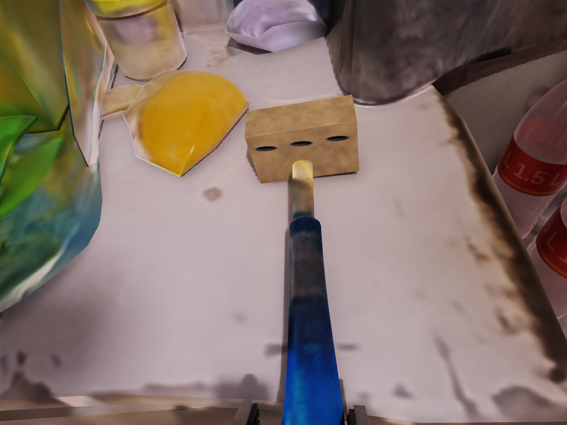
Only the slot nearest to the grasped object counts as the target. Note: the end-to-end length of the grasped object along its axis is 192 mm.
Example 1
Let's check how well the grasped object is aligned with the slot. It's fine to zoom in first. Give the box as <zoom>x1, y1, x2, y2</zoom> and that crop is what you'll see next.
<zoom>260, 130, 360, 230</zoom>
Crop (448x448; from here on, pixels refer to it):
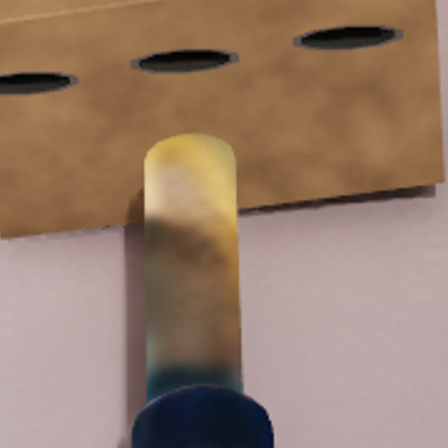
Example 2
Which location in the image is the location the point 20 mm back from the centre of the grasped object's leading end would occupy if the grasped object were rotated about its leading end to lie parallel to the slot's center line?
[193, 235]
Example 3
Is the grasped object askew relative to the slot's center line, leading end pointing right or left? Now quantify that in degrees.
Right, 0.8°
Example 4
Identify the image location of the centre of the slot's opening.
[184, 61]
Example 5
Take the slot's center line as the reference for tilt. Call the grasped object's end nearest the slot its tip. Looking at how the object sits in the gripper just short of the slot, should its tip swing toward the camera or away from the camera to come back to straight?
Its tip should swing 1.7° away from the camera.
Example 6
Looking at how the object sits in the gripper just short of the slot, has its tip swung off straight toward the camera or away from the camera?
Its tip has swung 1.7° toward the camera.
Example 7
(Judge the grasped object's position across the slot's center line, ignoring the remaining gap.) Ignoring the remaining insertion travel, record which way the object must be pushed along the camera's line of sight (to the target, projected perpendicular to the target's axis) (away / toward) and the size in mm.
Toward, 0.9 mm
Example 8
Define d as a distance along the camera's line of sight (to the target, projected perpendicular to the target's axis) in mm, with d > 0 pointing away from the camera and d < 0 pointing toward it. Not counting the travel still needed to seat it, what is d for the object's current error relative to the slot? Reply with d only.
0.9
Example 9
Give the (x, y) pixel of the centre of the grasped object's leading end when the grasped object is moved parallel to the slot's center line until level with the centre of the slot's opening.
[185, 65]
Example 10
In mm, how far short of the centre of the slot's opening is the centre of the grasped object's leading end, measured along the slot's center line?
14.9 mm
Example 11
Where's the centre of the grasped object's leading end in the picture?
[189, 134]
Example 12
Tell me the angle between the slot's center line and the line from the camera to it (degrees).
41.7°
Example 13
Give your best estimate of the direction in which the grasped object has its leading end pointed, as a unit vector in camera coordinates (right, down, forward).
[0.01, -0.80, 0.60]
